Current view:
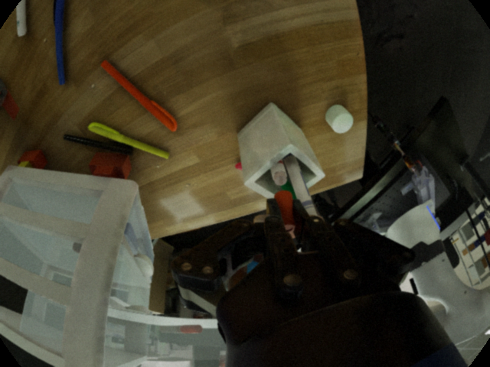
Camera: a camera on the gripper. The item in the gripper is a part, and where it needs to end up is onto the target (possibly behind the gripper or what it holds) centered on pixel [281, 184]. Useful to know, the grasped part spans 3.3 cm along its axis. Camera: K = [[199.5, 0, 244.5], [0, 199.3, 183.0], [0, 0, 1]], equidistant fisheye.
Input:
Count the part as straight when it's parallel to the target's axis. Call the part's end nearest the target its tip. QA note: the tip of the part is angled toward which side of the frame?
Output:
Right
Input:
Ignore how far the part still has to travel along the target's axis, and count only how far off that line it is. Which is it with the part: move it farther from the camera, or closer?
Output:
Move it farther from the camera, 2.8 mm.
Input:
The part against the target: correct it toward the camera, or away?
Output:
away
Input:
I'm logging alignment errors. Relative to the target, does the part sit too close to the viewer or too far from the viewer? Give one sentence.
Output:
It sits too close to the viewer.
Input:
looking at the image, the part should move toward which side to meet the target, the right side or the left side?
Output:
the right side
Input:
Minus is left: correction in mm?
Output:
1.8 mm
